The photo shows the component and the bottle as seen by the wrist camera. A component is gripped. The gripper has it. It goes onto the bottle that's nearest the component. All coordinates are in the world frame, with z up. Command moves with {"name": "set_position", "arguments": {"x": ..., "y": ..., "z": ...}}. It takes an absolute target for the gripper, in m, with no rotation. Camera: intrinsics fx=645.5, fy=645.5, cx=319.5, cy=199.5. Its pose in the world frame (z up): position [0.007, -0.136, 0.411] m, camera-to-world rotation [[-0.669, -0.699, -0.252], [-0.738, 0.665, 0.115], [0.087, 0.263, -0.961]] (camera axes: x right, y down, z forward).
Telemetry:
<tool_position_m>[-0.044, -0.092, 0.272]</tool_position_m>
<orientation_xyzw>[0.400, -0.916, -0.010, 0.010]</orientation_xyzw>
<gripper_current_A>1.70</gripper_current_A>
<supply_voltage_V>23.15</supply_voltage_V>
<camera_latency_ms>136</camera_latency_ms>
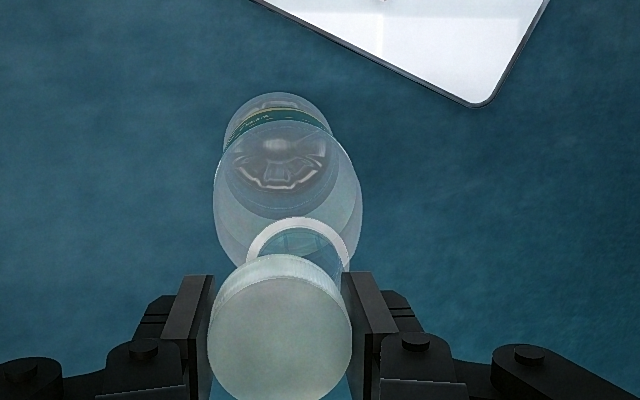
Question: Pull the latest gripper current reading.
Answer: 1.70 A
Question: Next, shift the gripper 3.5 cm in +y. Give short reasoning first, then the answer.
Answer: Now at [-0.044, -0.092, 0.272]
Move by [0.000, 0.035, 0.000]
x: -0.044 + 0.000 = -0.044
y: -0.092 + 0.035 = -0.057
z: 0.272 + 0.000 = 0.272
Answer: {"name": "set_position", "arguments": {"x": -0.044, "y": -0.057, "z": 0.272}}
